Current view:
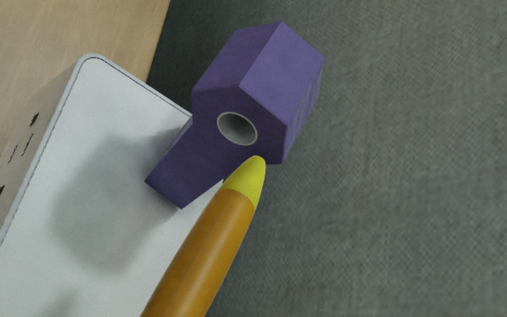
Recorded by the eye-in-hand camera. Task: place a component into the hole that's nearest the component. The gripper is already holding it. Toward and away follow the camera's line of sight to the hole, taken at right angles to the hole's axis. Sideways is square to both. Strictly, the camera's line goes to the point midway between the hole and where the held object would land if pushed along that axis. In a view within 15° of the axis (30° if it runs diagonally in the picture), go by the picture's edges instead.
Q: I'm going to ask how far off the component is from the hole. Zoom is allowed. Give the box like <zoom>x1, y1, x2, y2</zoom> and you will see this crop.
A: <zoom>160, 70, 380, 290</zoom>
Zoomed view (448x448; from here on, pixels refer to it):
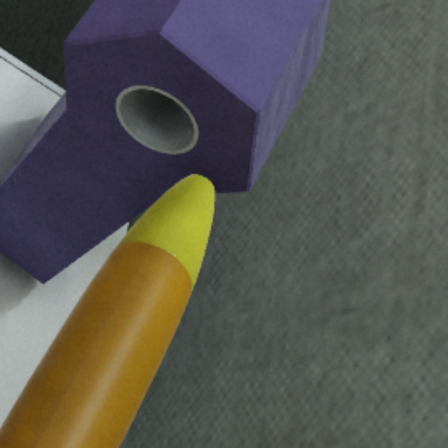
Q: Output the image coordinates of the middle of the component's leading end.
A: (200, 185)
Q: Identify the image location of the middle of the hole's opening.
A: (156, 120)
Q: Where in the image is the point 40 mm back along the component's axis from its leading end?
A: (65, 432)
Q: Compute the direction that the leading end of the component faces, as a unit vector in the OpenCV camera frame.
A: [0.37, -0.66, 0.65]
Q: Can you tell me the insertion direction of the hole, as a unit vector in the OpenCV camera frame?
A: [0.40, -0.69, 0.60]
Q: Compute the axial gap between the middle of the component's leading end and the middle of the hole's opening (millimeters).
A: 10.3 mm
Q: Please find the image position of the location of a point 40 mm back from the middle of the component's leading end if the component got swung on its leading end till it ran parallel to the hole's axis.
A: (56, 439)
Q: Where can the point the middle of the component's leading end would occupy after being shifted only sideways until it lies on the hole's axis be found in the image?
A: (124, 171)
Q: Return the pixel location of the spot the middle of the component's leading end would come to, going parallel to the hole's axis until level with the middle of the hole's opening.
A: (230, 132)
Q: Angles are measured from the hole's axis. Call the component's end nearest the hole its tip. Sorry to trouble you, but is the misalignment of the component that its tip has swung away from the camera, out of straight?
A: Yes
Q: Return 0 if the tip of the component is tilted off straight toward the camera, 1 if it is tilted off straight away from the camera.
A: 1
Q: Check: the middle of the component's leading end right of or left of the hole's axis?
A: right
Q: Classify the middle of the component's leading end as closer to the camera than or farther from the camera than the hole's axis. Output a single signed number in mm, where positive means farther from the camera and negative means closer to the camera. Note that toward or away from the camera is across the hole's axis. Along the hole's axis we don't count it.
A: -5.9
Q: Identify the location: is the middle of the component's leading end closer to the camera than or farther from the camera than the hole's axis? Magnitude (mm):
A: closer, 5.9 mm
